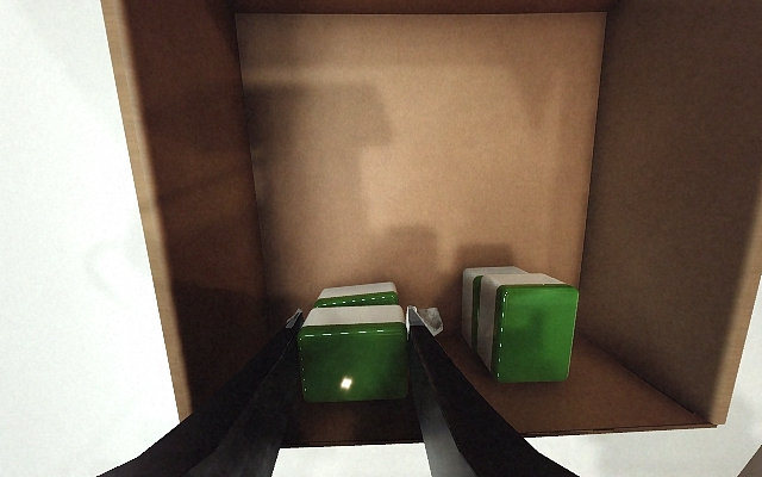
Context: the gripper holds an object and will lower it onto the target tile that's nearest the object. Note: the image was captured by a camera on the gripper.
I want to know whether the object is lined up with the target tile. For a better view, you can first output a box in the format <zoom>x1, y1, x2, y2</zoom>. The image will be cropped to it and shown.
<zoom>250, 260, 430, 440</zoom>
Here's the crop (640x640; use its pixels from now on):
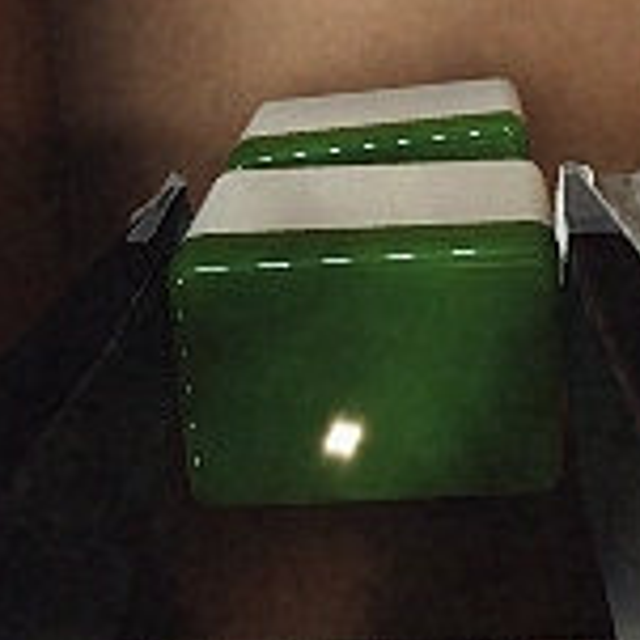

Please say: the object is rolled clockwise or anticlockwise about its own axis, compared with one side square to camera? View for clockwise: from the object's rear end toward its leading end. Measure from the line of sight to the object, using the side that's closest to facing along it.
anticlockwise

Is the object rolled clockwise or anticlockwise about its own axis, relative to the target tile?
clockwise

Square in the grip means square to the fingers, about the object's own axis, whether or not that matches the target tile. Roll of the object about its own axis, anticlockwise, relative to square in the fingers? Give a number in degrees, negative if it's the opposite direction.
0

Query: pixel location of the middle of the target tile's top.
(387, 246)

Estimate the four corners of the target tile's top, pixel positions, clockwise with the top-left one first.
(221, 155), (527, 125), (545, 332), (252, 361)

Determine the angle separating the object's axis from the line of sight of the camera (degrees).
35

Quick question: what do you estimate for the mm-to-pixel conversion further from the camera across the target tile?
6.4

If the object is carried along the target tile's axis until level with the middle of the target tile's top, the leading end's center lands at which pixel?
(387, 245)
